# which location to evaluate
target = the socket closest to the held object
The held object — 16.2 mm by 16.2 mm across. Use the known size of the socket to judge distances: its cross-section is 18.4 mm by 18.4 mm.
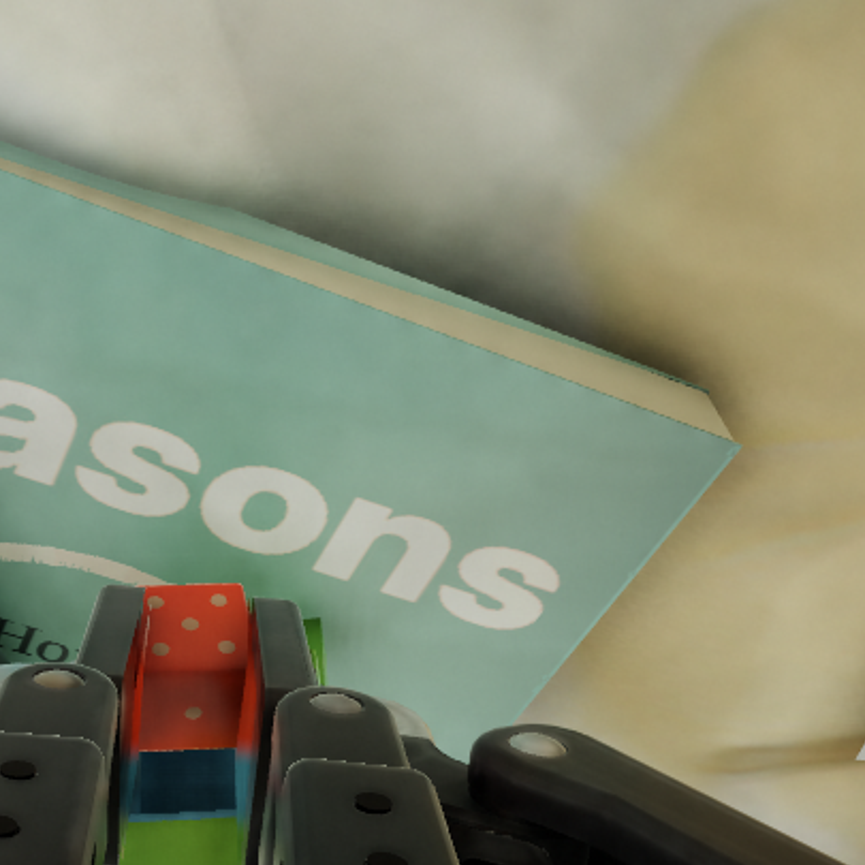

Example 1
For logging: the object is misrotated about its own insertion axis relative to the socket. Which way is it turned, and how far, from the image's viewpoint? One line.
counterclockwise 7 degrees
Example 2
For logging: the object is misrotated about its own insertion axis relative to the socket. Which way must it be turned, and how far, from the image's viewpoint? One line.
clockwise 7 degrees
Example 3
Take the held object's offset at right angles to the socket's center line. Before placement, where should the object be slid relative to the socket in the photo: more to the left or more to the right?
It should be slid more to the left.
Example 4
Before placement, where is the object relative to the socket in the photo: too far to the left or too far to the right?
It's too far to the right.
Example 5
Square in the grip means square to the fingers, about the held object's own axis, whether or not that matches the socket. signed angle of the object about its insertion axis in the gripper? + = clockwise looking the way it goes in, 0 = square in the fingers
-9°
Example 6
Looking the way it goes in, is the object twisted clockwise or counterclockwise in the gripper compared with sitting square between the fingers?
It's twisted counterclockwise in the gripper.
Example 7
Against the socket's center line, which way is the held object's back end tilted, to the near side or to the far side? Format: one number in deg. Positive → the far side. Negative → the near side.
+9
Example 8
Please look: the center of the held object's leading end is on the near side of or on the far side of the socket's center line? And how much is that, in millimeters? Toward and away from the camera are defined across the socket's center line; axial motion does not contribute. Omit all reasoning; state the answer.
3 mm to the far side
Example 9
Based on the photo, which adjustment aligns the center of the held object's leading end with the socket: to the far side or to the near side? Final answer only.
Near side
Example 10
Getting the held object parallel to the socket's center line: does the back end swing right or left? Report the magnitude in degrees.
16 degrees left
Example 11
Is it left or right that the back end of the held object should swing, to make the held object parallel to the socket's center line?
Left
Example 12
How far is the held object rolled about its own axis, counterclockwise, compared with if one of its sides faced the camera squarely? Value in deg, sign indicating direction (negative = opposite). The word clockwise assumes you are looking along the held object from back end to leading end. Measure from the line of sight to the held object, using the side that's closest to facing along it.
+9
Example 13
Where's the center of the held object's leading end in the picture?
[183, 706]
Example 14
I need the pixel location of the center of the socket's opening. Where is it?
[191, 749]
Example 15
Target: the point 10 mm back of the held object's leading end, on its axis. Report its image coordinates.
[187, 656]
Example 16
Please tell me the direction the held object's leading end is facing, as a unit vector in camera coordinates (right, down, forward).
[-0.04, 0.77, 0.63]
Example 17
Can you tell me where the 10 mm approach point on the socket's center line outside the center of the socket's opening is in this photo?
[180, 717]
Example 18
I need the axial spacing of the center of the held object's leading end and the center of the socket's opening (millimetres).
8
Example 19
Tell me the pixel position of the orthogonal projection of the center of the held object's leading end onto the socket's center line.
[183, 725]
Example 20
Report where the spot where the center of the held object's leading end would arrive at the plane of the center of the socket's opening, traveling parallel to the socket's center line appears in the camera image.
[192, 731]
